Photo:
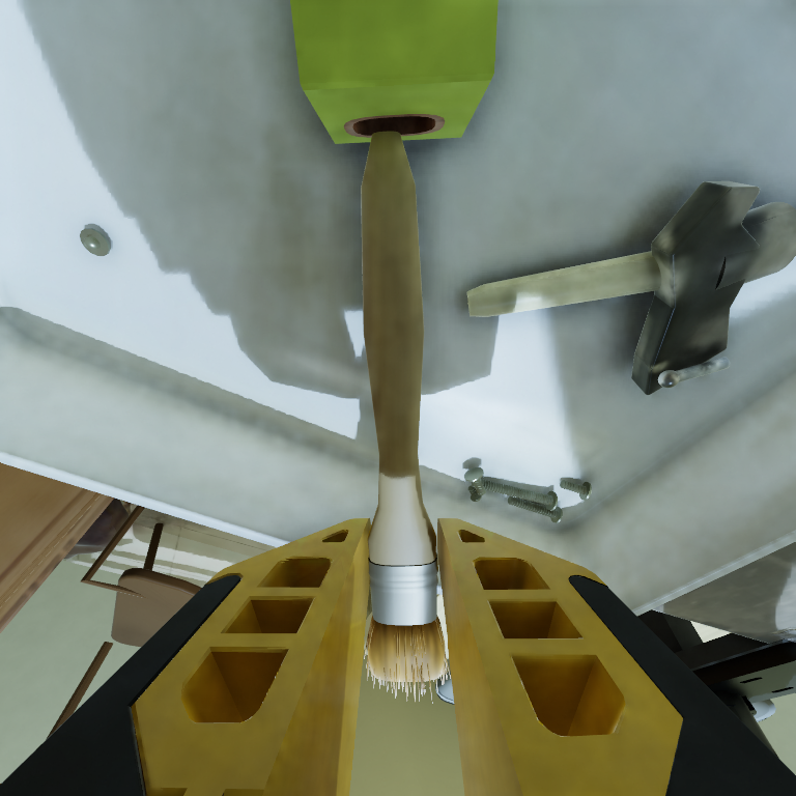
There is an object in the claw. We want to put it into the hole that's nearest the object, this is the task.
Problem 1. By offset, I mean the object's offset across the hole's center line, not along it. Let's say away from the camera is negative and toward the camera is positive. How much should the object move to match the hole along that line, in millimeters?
-3 mm
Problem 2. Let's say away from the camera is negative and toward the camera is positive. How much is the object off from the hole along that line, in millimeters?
+3 mm
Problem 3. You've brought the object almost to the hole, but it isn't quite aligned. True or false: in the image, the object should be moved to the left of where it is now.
False
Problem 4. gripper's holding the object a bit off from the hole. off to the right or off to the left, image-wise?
to the left
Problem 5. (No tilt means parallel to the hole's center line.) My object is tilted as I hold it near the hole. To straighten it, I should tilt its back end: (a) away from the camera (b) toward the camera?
a
